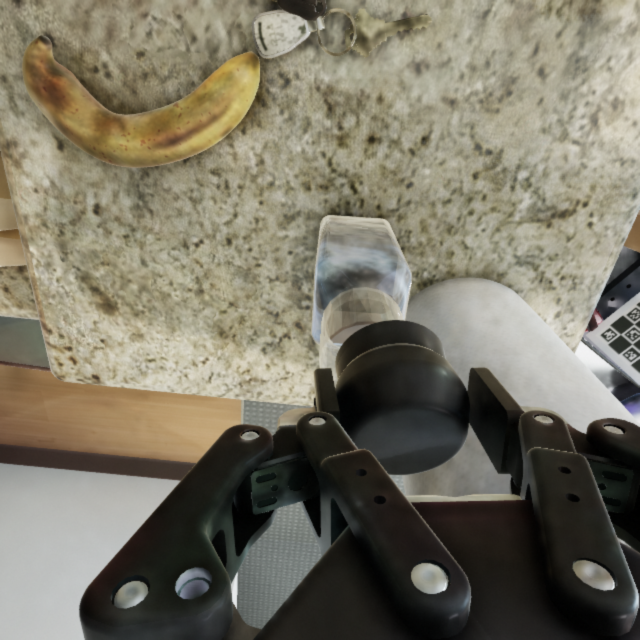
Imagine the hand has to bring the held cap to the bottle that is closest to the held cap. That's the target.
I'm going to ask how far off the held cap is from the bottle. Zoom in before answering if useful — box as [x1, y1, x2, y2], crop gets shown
[270, 230, 540, 500]
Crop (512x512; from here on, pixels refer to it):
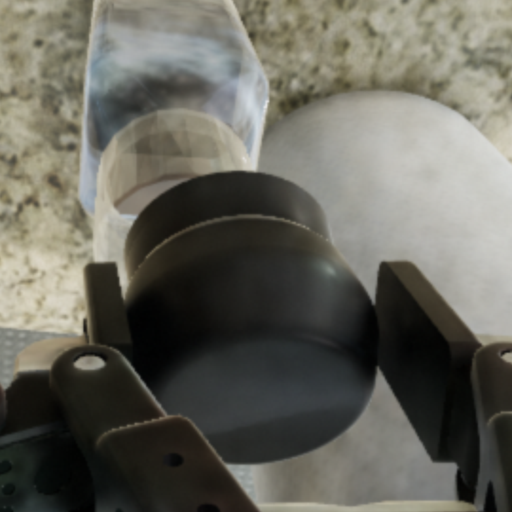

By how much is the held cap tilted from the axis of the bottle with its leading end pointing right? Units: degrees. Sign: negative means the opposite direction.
0

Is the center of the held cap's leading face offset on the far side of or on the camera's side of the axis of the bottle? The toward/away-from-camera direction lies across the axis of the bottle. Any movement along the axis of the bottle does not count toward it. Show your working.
Leading end at (226, 250), bottle at (183, 256)
Gap along the axis ≈ 6.3 mm
Pushed straight on, it lands at (223, 236)
Its miss has a component of 14.5 px towards the camera
Scale that way ≈ 3.51 px/mm
Offset = 14.5 / 3.51 = 4.1 mm
Answer: Camera's side

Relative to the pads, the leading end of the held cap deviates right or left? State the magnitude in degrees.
0 deg

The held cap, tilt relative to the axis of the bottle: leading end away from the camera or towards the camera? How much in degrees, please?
11 deg towards

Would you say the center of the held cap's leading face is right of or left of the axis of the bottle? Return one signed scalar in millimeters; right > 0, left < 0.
10.1

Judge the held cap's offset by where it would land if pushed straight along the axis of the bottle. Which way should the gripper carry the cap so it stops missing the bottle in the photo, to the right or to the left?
It should carry it to the left.
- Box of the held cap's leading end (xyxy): [124, 170, 330, 319]
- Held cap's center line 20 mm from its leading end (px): (240, 316)
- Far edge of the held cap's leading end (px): (235, 318)
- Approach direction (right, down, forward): [0.03, -0.46, 0.89]
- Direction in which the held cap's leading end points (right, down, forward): [-0.02, -0.62, 0.79]
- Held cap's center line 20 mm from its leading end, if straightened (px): (237, 302)
